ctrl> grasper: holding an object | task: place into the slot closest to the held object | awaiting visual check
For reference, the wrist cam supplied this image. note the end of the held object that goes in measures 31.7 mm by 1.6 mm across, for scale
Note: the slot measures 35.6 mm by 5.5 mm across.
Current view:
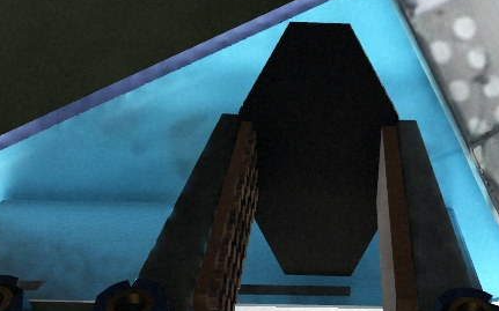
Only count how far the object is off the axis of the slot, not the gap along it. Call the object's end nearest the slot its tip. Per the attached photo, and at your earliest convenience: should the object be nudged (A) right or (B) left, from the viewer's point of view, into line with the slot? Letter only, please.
B
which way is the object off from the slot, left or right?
right
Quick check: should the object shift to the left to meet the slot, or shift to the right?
It should shift to the left.
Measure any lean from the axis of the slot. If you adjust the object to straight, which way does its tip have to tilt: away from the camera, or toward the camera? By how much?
Toward the camera, 16 degrees
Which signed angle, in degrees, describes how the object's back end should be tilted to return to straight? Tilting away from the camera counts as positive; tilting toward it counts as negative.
+16°
